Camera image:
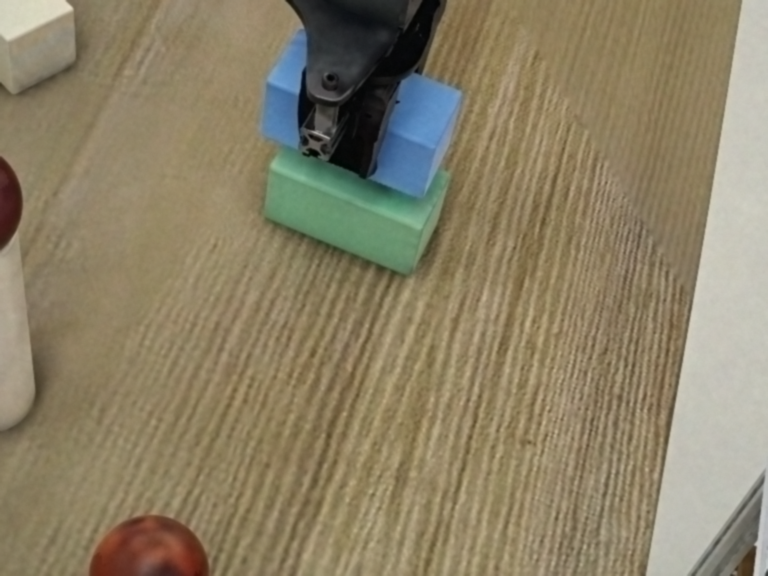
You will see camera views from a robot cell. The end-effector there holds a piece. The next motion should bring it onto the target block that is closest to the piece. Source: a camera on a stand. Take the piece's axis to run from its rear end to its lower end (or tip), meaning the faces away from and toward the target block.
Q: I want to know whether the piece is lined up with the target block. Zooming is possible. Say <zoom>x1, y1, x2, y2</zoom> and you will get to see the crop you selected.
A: <zoom>170, 0, 520, 350</zoom>
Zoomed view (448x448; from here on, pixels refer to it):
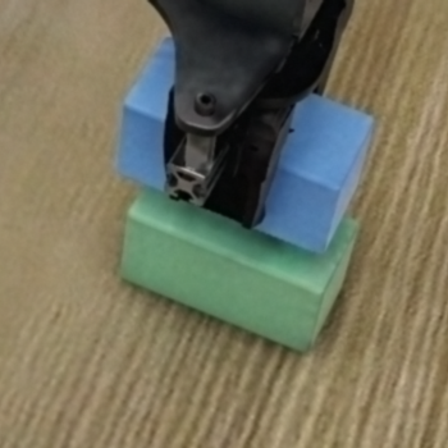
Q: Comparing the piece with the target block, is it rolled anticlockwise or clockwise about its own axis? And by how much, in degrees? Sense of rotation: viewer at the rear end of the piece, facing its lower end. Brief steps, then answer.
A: Across its lower end, its midline runs from (135, 139) to (340, 221)
Matched to the target block, that would run from (134, 140) to (341, 219)
So it's rolled about 1° clockwise
So: Clockwise, 1 deg
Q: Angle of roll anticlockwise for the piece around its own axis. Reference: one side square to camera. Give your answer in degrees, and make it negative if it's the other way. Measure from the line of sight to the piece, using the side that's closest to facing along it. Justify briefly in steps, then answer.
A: Across its lower end, its midline runs from (135, 139) to (340, 221)
Square to the camera, that would run from (127, 158) to (346, 201)
So it's rolled about 14° clockwise
So: -14
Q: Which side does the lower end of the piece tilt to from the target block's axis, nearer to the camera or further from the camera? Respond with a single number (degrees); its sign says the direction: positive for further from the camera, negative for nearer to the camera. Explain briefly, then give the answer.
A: If it were straight, the piece would be seen about 42° from end-on
It's seen about 42° from end-on
Its rear end leans 42 - 42 = 0°
So: 0
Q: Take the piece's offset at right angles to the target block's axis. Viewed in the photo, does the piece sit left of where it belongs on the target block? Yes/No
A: Yes
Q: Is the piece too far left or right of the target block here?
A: left
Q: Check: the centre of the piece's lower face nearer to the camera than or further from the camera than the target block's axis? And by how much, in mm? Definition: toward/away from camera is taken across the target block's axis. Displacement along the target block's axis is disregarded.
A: Further, 2.4 mm
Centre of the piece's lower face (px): (237, 180)
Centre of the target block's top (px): (243, 214)
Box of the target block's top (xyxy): [124, 142, 359, 290]
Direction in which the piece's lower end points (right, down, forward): [-0.14, 0.57, 0.81]
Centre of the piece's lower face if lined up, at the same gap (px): (248, 188)
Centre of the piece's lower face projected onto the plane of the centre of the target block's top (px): (232, 206)
